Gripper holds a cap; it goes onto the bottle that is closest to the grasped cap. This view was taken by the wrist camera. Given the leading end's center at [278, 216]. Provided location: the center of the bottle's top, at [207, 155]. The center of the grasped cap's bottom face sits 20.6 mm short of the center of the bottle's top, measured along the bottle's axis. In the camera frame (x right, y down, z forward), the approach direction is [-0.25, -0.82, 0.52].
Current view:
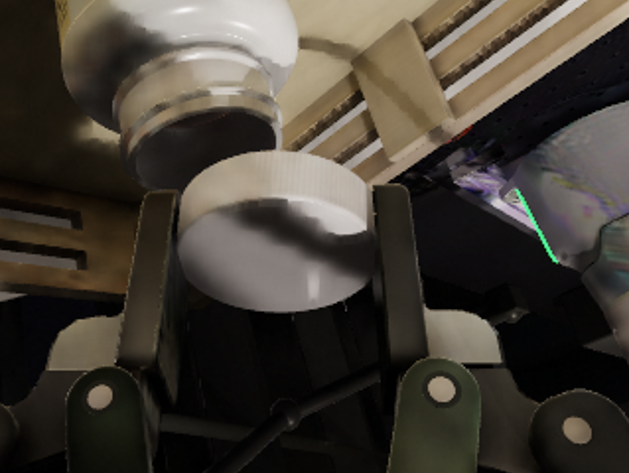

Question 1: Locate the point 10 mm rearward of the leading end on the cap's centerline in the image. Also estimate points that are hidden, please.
[277, 256]

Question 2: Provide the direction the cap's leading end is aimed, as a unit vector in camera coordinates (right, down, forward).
[0.02, -0.74, 0.67]

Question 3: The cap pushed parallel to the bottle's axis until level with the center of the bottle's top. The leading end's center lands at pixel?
[255, 135]

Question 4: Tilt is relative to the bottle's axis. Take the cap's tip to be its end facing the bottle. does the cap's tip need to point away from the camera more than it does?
no

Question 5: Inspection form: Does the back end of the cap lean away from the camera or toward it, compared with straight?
The back end leans 11° toward the camera.

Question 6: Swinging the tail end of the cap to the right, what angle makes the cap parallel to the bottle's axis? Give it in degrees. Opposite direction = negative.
14

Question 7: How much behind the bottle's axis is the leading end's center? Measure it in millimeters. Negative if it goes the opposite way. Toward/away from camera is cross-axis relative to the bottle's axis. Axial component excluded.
-2.9

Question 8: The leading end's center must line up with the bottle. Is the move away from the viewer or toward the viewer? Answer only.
Away
